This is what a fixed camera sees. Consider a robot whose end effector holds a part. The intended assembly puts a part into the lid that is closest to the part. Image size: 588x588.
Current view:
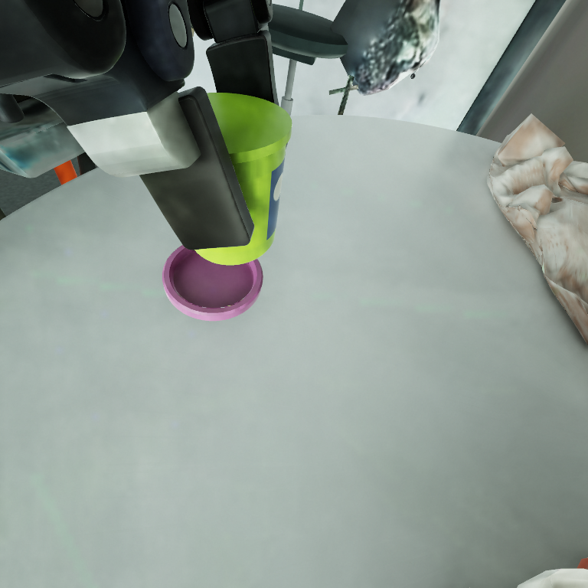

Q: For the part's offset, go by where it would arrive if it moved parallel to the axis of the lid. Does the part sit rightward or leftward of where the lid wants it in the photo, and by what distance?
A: Rightward, 9 mm
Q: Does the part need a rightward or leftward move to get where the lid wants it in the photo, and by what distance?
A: Leftward, 9 mm
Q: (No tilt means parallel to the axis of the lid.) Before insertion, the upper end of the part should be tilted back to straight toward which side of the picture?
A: Right
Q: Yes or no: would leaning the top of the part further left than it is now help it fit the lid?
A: no
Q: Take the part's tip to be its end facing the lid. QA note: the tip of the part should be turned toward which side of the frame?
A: Left
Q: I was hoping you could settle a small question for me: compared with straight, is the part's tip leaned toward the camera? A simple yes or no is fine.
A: Yes
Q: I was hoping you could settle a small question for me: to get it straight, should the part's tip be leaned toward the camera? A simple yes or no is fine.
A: No
